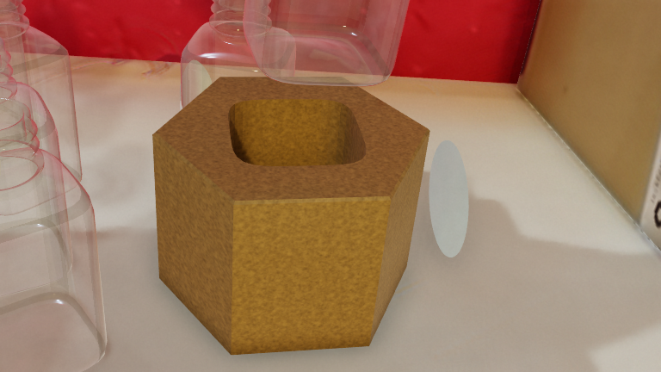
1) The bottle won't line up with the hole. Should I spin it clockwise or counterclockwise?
Spin it 5° clockwise.

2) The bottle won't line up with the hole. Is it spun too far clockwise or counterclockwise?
It's spun 5° too far counterclockwise.

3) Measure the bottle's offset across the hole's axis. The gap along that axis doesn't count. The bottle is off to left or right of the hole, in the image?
Right

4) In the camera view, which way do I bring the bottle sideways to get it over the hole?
To the left

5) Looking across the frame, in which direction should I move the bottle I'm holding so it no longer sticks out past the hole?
To the left.

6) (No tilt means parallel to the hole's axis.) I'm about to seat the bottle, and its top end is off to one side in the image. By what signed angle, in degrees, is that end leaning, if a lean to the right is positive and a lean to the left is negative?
5°

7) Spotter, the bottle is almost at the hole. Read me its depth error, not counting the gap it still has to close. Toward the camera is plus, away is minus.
+5 mm

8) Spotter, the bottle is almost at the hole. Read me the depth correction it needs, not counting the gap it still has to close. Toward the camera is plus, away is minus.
-5 mm
